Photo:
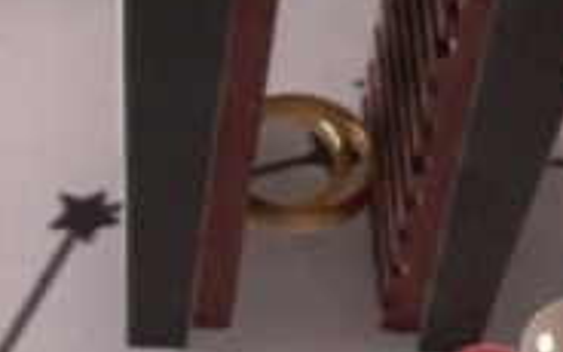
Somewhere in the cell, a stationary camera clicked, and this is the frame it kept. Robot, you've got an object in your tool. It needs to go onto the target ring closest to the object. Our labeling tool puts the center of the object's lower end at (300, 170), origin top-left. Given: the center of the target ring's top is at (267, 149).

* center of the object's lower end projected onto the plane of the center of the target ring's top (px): (300, 183)
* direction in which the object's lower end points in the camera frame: [-0.06, 0.66, 0.75]
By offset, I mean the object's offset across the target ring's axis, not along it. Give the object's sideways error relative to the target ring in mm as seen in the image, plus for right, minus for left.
+2.7 mm
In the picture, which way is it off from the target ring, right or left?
right
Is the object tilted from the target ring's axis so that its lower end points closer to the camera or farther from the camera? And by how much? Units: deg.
0°
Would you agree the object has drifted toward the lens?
Yes
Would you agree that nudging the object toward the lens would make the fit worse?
Yes
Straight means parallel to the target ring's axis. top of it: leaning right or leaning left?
right
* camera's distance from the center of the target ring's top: 23.4 cm
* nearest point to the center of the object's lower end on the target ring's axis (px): (268, 136)
